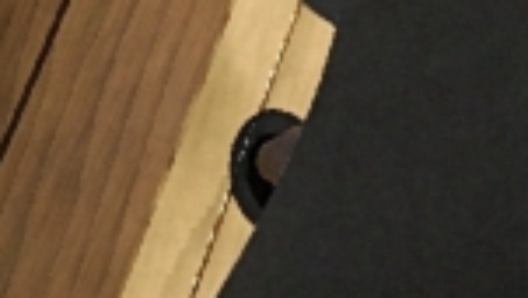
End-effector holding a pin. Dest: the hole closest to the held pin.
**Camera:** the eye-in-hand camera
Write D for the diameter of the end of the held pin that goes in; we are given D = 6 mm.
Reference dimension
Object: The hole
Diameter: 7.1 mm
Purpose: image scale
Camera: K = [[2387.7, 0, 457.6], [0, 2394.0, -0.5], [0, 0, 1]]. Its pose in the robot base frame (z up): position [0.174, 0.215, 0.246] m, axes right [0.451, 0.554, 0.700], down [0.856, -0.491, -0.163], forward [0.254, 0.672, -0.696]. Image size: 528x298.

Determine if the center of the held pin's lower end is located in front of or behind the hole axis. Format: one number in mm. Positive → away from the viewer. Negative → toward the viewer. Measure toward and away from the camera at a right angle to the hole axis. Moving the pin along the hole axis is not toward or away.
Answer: -4.0
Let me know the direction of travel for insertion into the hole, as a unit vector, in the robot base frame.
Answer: [0.00, 0.00, -1.00]
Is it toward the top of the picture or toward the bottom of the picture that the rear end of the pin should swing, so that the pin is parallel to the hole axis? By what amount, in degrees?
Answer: up, 9 deg
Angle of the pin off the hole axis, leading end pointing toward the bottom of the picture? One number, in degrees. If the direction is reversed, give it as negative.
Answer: -9
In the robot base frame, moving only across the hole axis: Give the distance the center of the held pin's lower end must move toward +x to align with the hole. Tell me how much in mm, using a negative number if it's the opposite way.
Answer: 2.8
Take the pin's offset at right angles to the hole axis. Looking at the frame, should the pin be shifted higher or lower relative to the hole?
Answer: Lower
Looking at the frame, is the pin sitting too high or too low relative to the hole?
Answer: Too high
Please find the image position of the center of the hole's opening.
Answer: (279,173)
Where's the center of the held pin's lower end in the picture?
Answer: (267,160)
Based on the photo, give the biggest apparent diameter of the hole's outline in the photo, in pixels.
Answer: 86 px
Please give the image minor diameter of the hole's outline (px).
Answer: 64 px
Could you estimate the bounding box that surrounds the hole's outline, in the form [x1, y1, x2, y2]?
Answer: [246, 130, 311, 216]
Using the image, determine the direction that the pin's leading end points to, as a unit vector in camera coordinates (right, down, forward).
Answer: [-0.75, 0.01, 0.67]
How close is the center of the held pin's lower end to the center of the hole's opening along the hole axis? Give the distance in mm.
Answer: 3.4 mm
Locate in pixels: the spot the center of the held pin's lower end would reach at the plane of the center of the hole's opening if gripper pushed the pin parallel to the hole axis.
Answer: (241,165)
